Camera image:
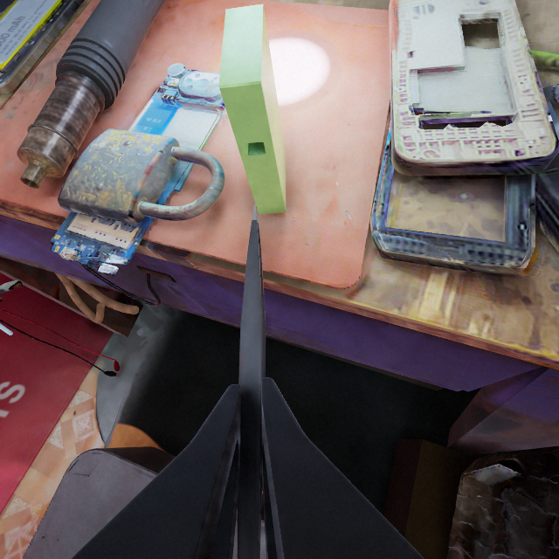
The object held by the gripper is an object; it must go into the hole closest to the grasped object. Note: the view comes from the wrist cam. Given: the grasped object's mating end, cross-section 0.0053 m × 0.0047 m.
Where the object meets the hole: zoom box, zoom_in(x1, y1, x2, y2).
zoom_in(170, 80, 390, 300)
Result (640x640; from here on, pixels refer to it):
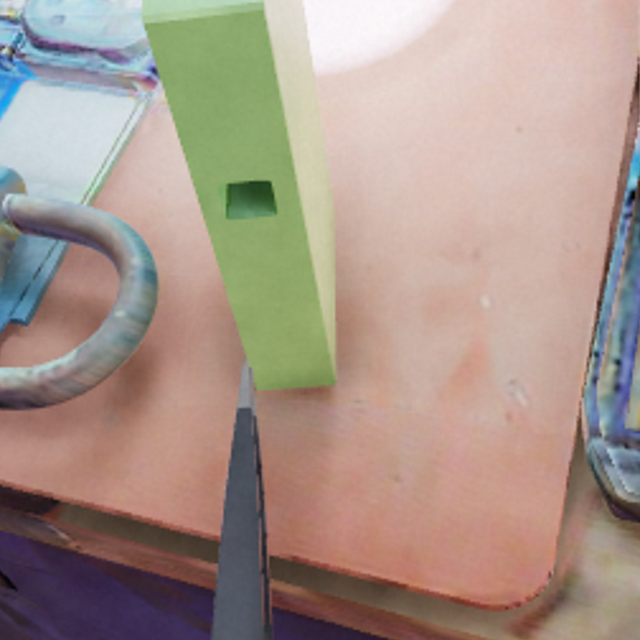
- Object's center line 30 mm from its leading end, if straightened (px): [242, 583]
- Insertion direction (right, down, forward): [0.00, -0.91, 0.41]
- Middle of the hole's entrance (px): [248, 200]

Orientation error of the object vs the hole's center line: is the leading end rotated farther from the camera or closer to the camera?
Closer

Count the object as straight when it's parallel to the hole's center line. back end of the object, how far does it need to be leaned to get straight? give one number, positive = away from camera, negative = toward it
-5°
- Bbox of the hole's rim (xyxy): [216, 179, 278, 220]
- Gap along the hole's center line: 24.5 mm
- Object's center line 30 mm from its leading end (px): [243, 591]

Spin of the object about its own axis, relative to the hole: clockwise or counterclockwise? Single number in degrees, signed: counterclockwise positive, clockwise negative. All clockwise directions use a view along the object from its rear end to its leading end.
6

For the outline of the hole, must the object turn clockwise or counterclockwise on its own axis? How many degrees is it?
Clockwise, 6°
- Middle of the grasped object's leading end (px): [248, 363]
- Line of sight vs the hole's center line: 46°
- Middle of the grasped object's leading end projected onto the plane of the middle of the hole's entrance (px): [252, 212]

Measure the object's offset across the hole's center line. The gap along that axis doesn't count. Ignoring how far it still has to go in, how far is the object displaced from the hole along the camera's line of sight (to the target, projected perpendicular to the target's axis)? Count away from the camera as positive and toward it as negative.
+2.2 mm

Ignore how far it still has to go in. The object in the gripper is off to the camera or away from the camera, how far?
Away from the camera, 2.2 mm.
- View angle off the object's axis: 59°
